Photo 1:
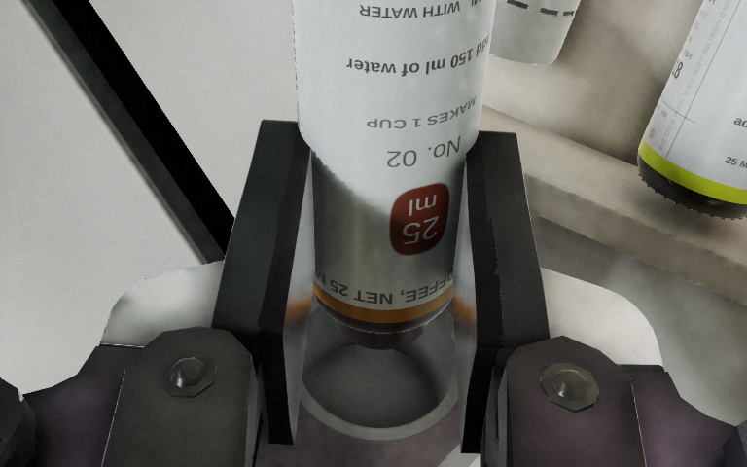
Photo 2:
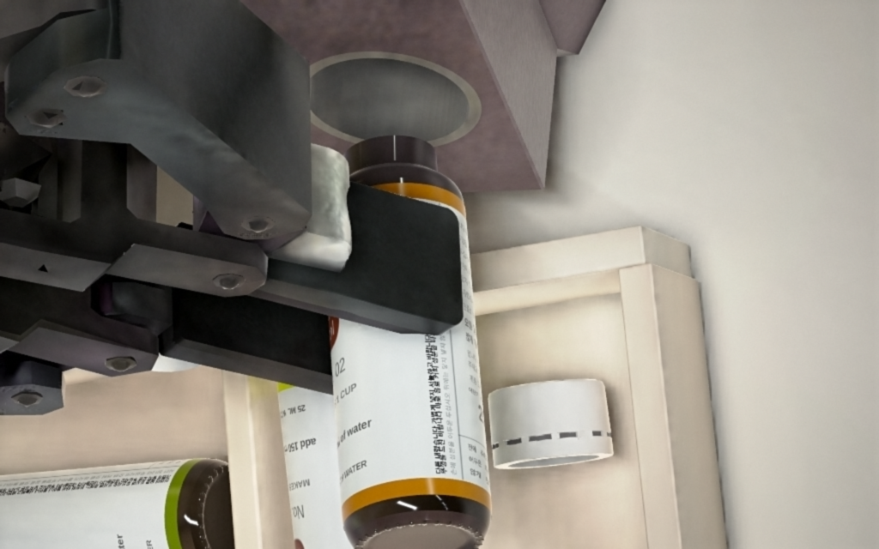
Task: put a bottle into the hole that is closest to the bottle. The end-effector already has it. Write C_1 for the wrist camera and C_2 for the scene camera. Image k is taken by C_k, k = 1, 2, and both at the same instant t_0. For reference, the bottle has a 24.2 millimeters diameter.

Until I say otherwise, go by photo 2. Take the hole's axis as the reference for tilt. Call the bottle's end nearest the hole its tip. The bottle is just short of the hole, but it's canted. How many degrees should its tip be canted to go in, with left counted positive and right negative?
-10°

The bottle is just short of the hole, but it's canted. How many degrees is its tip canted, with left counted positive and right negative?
+10°

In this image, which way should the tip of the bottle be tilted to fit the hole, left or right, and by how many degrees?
Right, 10 degrees

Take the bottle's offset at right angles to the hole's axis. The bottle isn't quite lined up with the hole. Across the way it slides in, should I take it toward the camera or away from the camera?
toward

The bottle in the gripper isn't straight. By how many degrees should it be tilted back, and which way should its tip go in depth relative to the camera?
2°, tip away from the camera

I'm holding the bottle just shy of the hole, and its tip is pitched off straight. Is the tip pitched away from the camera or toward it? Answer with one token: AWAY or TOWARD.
TOWARD

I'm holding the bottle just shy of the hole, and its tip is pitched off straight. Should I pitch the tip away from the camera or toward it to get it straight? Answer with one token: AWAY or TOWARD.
AWAY

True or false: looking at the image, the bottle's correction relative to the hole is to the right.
False

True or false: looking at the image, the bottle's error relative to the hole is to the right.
True
